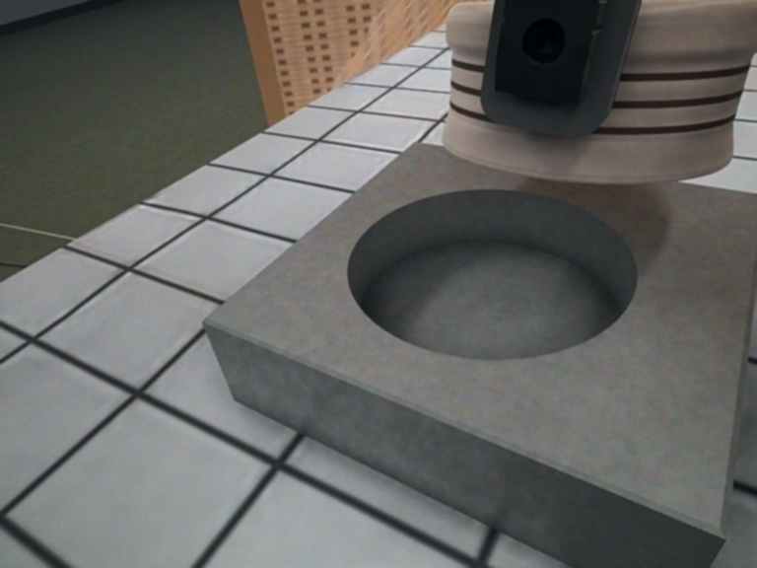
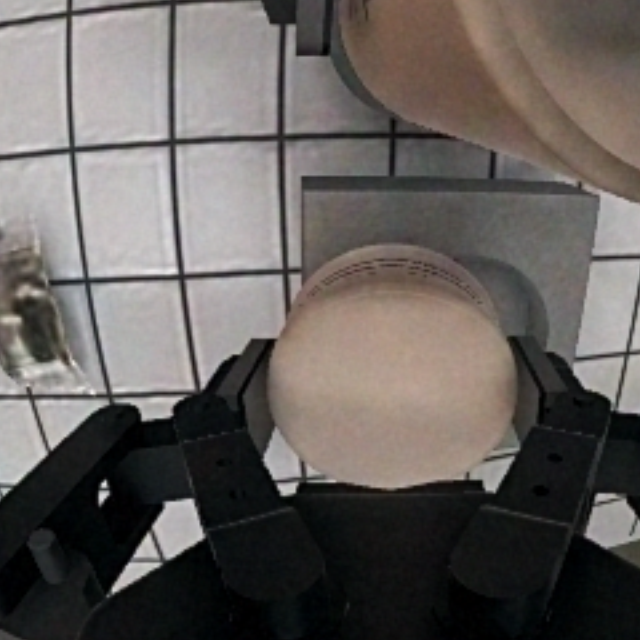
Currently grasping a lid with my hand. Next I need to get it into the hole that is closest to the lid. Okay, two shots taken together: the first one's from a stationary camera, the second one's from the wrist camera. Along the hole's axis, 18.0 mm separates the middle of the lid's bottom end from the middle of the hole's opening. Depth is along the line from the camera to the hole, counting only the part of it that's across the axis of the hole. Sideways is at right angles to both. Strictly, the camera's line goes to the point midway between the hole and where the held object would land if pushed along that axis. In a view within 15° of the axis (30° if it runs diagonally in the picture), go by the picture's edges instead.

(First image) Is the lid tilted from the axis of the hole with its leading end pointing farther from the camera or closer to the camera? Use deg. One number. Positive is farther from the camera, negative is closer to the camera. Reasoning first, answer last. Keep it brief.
If it were straight, the lid would be seen about 66° from end-on
It's seen about 77° from end-on
Its back end leans 77 - 66 = 11° farther from the camera, so its leading end points closer to the camera
=> -11
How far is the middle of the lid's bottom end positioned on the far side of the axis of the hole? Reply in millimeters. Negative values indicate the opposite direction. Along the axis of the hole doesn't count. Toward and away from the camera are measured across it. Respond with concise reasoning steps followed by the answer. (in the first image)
The first image: leading end at (576, 143), hole at (485, 257)
The second image: leading end at (392, 347), hole at (462, 347)
Let g be the gap along the axis, d the offset away from the first image's camera, and s the offset to the right in the first image
s ≈ 18.7 mm
In the first image it looks 27.8 mm out along the axis: 0.81 g + 0.58 d - 0.05 s = 27.8
In the second image it looks -17.3 mm across the axis (right is positive): -0.95 d + 0.31 s = -17.3
Solving: g = 18.1 mm, d = 24.3 mm
=> 24.3
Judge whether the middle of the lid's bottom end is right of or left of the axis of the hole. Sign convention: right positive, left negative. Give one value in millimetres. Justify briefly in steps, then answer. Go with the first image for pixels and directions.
Leading end at (576, 143), hole at (485, 257)
Gap along the axis ≈ 18.0 mm
Pushed straight in, it lands at (567, 208)
Its miss has a component of 77.2 px right
Scale that way ≈ 4.14 px/mm
Offset = 77.2 / 4.14 = 18.6 mm
=> 18.6
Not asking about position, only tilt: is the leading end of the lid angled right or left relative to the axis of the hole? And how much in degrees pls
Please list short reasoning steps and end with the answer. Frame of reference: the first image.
Leading end at (576, 143)
10 mm back along its center line: (582, 100)
If it were straight, that would be at (581, 103)
The difference has a component of 1.6 px right
At about 4.58 px/mm, that's 1.6 / 4.58 = 0.3 mm
Its back end leans asin(0.3 / 10) = 2° that way, so its leading end points left
=> 2° left
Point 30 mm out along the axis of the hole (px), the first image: (488, 137)
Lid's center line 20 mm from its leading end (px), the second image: (392, 382)
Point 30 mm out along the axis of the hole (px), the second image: (492, 391)
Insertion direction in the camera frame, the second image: [-0.27, -0.34, 0.90]
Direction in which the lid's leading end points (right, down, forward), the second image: [-0.08, -0.36, 0.93]
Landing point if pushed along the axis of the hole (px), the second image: (382, 322)
